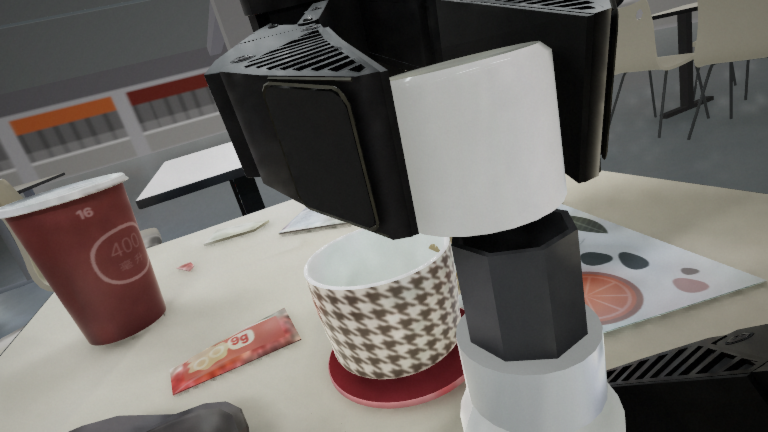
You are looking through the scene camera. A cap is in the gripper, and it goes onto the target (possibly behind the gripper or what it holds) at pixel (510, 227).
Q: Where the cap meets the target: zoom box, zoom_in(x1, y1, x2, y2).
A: zoom_in(310, 70, 640, 400)
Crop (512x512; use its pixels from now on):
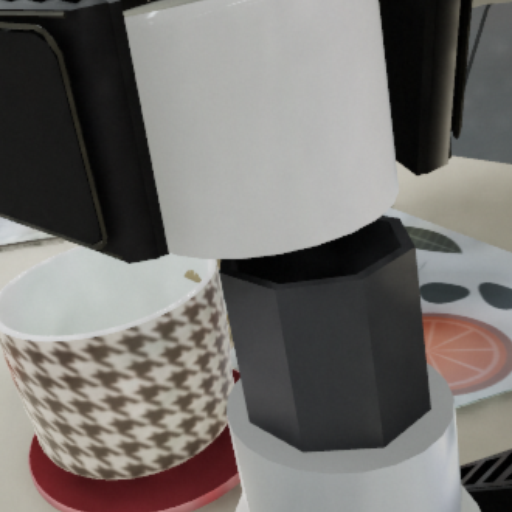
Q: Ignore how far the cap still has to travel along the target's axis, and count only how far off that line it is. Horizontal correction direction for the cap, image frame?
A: right
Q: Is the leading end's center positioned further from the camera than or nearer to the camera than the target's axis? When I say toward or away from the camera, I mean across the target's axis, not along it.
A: Nearer
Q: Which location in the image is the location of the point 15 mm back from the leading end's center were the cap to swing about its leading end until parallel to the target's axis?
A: (243, 82)
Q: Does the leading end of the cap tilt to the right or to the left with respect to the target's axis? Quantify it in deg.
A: 0°
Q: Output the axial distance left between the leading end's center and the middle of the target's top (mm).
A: 7.8
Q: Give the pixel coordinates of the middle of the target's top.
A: (310, 244)
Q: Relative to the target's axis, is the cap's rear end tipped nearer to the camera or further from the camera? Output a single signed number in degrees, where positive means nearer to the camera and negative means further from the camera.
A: 1
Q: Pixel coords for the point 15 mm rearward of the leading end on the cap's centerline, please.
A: (243, 83)
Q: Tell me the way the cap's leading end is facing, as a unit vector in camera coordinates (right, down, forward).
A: [0.24, 0.91, 0.33]
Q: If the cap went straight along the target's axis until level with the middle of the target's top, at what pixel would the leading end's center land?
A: (274, 261)
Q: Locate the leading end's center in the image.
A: (264, 203)
